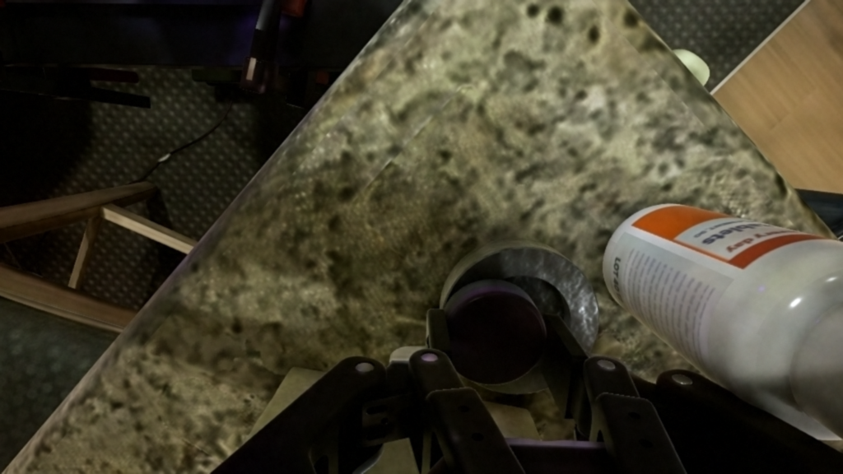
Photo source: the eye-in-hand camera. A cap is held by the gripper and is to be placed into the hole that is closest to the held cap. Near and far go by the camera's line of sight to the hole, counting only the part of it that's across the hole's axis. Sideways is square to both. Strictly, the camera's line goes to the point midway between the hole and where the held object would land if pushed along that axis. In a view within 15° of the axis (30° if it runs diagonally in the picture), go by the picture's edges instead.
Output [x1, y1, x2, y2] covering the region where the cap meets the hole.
[330, 170, 580, 420]
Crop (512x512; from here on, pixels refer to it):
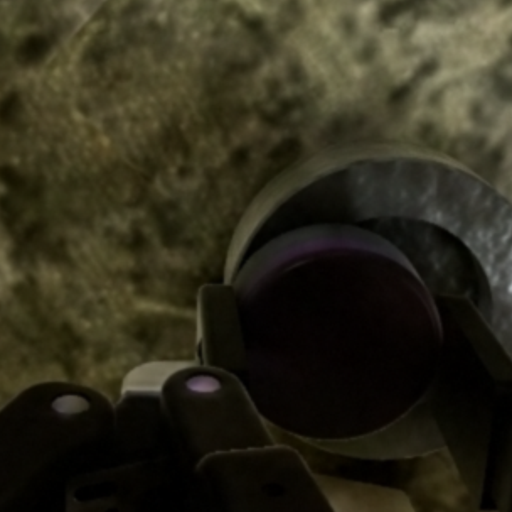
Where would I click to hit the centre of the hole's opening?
(388, 315)
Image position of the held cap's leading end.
(324, 315)
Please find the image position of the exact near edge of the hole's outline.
(349, 225)
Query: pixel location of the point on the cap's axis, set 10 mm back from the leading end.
(333, 341)
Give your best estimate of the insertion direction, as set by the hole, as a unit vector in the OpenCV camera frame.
[0.01, -0.21, 0.98]
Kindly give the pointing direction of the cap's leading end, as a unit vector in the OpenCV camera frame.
[-0.02, -0.27, 0.96]
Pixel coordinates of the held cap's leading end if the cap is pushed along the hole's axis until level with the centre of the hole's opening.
(323, 313)
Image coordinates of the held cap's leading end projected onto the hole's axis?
(390, 318)
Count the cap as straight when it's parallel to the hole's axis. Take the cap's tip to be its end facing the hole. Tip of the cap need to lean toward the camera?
No
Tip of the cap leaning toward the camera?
Yes
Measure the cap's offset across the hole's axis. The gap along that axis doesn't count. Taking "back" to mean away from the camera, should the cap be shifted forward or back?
back
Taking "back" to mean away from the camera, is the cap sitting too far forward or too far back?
too far forward
